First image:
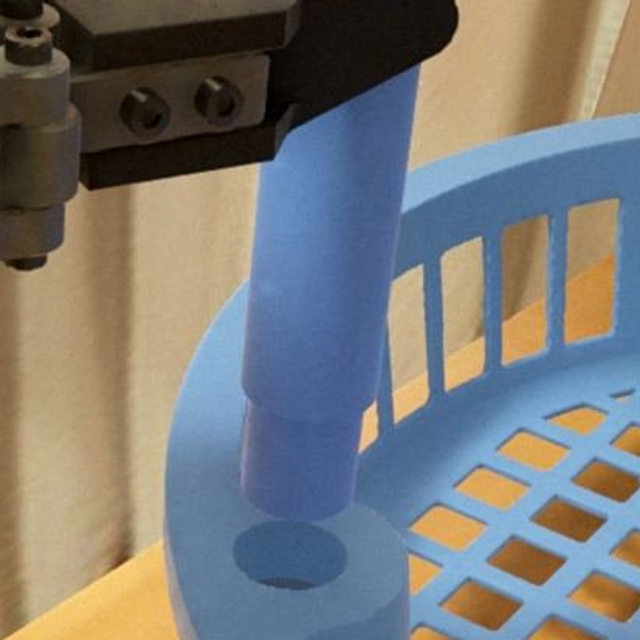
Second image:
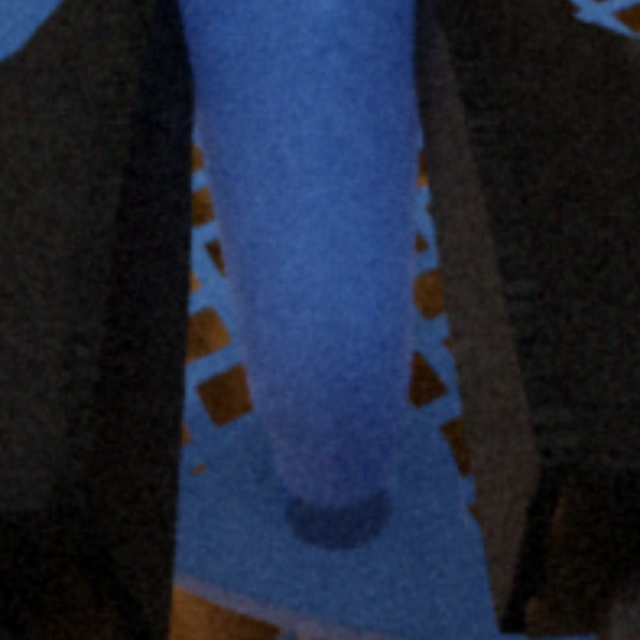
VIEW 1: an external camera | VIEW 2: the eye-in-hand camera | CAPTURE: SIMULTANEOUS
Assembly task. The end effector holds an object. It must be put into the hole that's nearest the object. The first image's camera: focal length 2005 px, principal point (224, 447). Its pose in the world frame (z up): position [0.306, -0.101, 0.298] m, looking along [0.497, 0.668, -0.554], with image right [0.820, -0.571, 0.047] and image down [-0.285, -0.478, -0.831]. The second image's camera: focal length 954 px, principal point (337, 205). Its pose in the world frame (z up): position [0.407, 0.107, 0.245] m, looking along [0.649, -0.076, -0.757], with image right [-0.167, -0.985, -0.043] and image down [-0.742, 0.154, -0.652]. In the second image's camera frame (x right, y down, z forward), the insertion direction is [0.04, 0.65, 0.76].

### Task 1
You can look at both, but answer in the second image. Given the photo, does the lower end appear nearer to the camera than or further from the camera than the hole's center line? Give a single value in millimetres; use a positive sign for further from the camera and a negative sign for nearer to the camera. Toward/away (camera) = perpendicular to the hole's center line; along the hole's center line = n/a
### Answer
0.2
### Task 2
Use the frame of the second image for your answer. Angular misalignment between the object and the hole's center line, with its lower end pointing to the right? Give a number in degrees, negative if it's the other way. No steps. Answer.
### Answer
0
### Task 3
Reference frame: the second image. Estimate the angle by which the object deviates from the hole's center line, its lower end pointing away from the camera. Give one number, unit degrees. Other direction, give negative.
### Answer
-1
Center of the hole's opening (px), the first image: (290, 554)
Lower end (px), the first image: (296, 493)
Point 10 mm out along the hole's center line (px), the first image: (294, 503)
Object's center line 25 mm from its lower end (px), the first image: (311, 358)
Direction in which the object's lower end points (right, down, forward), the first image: [-0.07, 0.83, 0.55]
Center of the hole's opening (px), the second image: (337, 490)
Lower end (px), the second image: (335, 453)
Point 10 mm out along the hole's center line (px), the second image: (334, 461)
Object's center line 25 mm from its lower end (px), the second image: (328, 359)
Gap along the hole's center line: 12.2 mm
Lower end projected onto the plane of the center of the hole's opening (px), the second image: (339, 489)
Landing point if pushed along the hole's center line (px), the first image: (291, 554)
